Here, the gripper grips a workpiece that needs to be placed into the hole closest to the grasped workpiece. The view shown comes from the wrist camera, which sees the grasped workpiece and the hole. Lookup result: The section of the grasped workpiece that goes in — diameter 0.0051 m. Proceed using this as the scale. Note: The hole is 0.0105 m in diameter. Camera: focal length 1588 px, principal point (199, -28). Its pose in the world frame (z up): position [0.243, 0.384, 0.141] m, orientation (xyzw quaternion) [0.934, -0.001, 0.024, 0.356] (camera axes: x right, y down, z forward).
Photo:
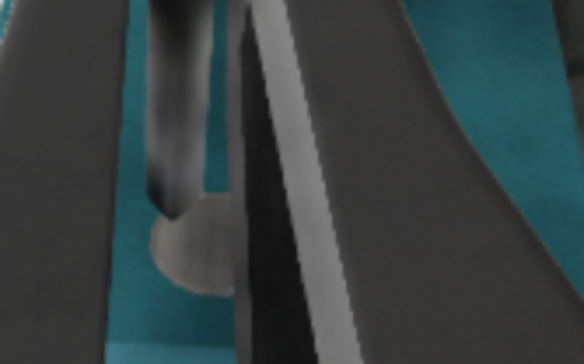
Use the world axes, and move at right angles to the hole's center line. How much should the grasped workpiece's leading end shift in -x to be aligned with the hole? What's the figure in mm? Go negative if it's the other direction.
-4.1
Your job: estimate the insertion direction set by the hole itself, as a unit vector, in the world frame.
[-0.03, -1.00, 0.00]
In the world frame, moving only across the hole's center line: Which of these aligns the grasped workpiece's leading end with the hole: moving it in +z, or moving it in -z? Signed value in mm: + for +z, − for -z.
-1.2
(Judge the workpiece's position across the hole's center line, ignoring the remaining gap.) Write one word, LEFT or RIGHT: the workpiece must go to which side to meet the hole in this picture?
RIGHT
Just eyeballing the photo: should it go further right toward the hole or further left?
It should go further right.
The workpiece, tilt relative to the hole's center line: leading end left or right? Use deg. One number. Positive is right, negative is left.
0
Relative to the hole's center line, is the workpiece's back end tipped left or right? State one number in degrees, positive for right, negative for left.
0
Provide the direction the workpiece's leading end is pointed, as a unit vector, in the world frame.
[-0.01, -0.99, -0.13]
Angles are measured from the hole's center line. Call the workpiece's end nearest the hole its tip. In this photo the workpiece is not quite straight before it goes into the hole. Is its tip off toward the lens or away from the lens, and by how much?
Away from the lens, 7°
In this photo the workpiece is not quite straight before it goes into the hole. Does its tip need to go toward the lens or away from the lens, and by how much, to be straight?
Toward the lens, 7°
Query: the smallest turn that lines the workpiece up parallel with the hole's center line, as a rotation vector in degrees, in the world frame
[-7, 0, -1]
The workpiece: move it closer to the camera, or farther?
Farther
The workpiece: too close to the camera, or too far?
Too close
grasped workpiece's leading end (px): (172, 217)
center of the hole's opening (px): (214, 242)
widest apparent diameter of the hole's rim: 115 px
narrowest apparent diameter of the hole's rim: 90 px
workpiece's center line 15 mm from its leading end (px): (176, 117)
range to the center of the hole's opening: 14.8 cm
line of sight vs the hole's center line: 39 degrees
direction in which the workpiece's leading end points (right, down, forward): [-0.03, 0.66, 0.75]
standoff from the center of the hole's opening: 5.2 mm
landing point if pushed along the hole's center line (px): (170, 253)
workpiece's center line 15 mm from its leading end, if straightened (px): (179, 99)
